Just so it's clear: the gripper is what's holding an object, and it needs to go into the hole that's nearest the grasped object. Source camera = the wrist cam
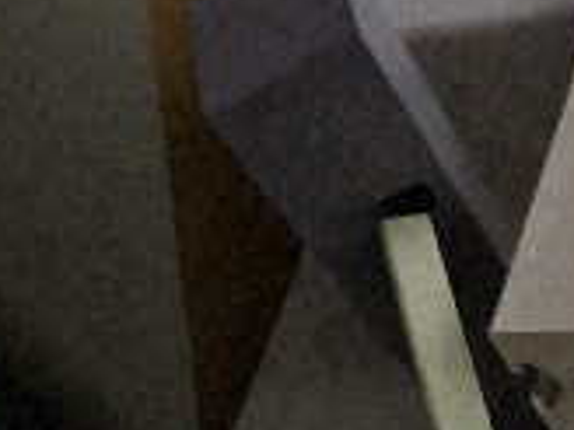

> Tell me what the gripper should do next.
Tilt the object's rear end 6° closer to the camera, pivoting on its leading end. Turn it 27° counterclockwise, as seen from its rear end. Move the object 1 mm closer to the camera. Then push it straight in.
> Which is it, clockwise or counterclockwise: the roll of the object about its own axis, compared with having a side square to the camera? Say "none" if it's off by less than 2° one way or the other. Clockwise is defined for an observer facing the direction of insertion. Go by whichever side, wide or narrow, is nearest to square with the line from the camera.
Clockwise
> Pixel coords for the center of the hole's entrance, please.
(404, 208)
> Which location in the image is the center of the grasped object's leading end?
(403, 222)
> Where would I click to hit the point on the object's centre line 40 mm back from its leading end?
(461, 426)
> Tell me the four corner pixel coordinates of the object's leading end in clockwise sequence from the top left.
(379, 217), (428, 210), (427, 228), (378, 235)
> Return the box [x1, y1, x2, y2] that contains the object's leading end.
[378, 210, 428, 235]
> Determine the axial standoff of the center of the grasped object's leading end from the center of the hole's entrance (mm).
2 mm
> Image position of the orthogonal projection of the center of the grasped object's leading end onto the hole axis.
(406, 217)
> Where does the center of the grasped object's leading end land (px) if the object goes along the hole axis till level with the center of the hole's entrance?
(401, 213)
